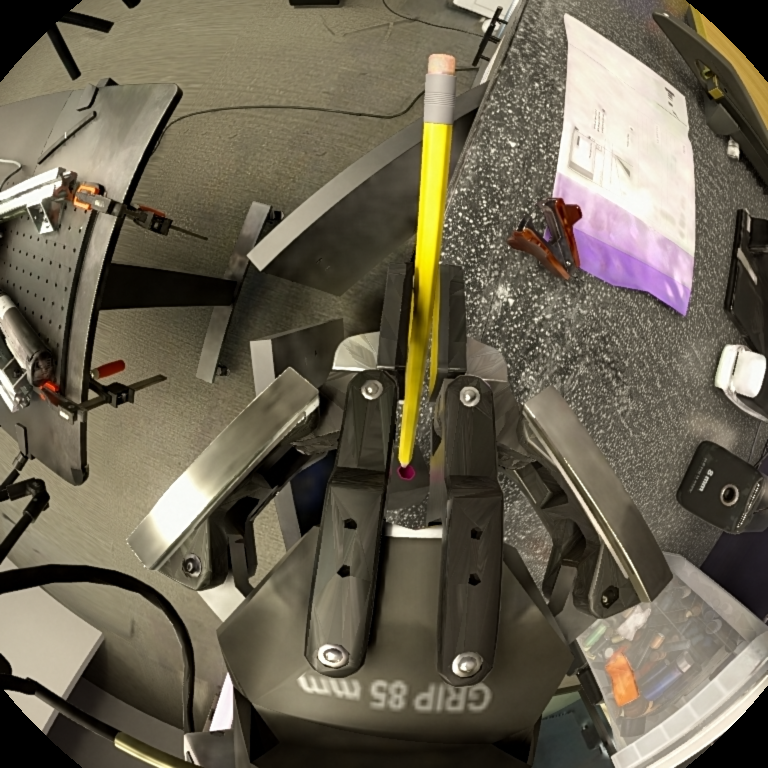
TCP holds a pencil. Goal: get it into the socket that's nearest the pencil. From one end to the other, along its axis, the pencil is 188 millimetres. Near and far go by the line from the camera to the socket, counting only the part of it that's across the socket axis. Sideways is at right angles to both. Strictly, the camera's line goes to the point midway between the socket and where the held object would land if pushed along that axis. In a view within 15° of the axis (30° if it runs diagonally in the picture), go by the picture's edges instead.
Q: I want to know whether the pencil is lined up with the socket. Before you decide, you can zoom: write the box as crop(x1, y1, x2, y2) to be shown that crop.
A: crop(350, 420, 450, 520)
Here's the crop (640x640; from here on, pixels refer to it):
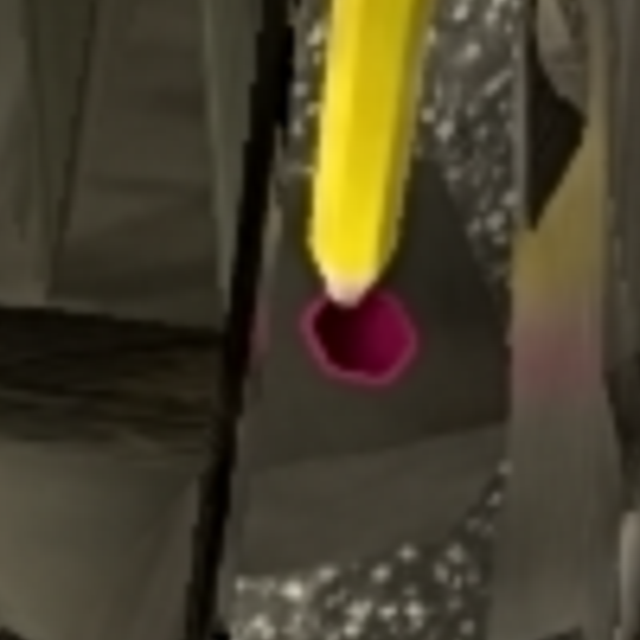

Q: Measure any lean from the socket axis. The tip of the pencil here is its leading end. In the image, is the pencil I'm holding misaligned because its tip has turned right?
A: Yes

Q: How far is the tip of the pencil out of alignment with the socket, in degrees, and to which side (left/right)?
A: 11 degrees, right

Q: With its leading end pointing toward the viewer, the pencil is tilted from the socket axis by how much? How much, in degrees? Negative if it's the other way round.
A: -8

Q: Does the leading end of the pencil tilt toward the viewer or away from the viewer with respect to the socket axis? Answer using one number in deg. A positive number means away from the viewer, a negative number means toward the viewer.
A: 8

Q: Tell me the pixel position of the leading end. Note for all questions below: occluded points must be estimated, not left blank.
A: (343, 313)

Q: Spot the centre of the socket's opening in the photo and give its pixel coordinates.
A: (360, 332)

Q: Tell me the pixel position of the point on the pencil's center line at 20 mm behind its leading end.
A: (358, 197)

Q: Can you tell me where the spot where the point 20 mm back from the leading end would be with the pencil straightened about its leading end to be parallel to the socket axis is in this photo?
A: (412, 196)

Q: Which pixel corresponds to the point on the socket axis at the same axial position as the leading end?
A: (369, 318)

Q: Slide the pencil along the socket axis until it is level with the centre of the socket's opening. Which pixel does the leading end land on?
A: (335, 327)
